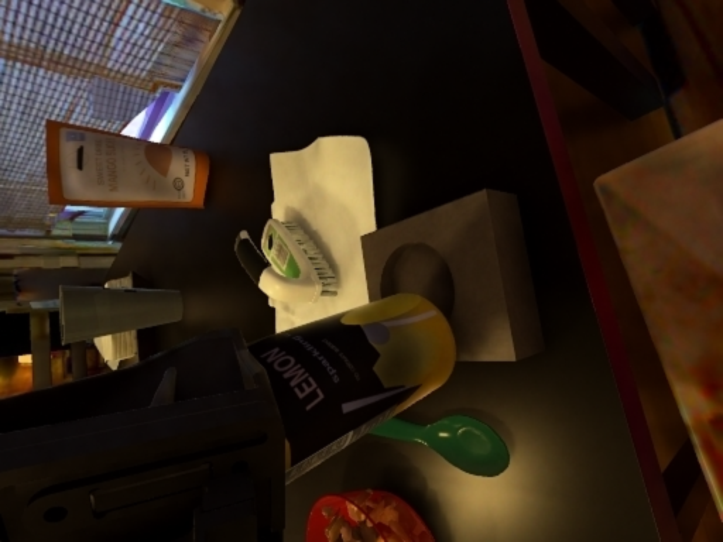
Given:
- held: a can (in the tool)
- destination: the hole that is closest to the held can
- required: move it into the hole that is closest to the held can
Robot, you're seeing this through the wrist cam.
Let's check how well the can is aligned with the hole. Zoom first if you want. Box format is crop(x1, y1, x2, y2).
crop(270, 220, 570, 520)
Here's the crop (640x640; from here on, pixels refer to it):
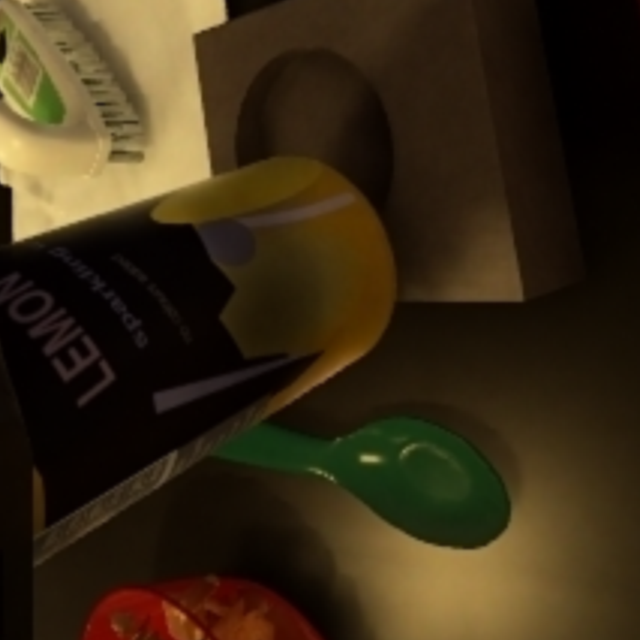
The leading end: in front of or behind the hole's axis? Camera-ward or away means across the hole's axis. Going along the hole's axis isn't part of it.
In front
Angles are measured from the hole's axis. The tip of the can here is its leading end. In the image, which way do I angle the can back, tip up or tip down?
Tip down
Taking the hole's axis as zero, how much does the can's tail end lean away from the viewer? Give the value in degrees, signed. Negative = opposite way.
-1
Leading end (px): (324, 249)
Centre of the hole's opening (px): (306, 151)
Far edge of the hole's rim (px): (236, 166)
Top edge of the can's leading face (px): (301, 166)
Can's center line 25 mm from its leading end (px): (262, 278)
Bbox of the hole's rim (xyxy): [235, 46, 393, 257]
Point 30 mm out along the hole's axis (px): (228, 159)
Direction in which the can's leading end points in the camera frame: [0.72, -0.18, 0.67]
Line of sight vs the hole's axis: 42 degrees
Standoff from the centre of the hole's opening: 4.5 mm
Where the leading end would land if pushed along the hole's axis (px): (335, 247)
